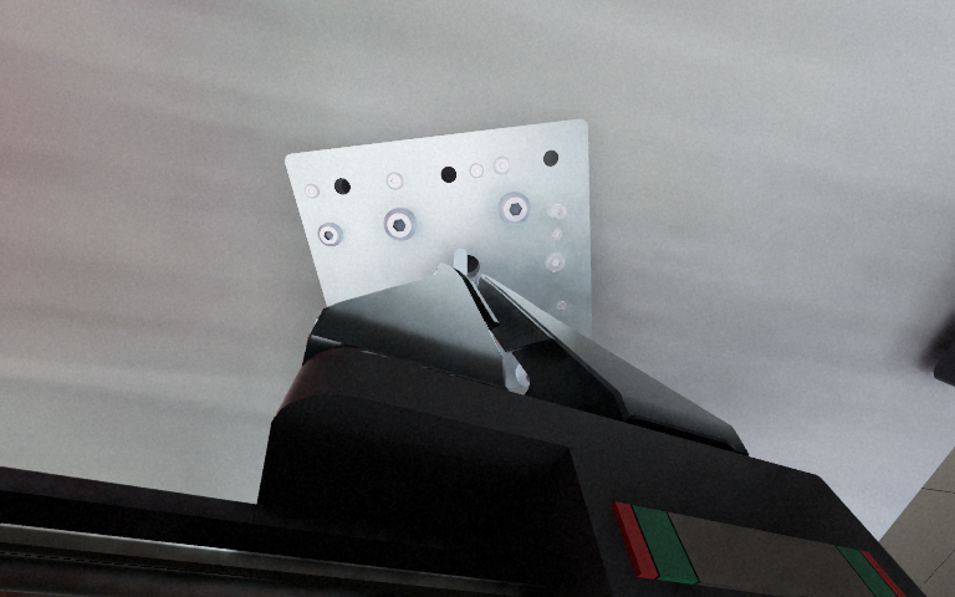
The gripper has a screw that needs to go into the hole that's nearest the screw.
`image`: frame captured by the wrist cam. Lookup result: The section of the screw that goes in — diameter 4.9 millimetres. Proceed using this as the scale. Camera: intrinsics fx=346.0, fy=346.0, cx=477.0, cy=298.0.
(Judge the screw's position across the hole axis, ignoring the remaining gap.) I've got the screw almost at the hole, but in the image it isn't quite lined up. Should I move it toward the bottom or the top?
bottom
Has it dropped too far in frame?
No
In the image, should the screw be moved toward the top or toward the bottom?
Bottom
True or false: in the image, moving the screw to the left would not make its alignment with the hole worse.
False
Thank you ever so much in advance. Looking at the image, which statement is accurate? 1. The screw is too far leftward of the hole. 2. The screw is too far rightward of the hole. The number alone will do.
1
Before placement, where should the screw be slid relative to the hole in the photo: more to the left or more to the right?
It should be slid more to the right.
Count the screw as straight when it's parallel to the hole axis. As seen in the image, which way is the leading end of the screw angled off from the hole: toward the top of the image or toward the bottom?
top
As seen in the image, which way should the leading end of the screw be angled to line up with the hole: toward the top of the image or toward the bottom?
bottom
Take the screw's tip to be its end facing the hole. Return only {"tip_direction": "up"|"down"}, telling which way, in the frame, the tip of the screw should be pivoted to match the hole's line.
{"tip_direction": "down"}
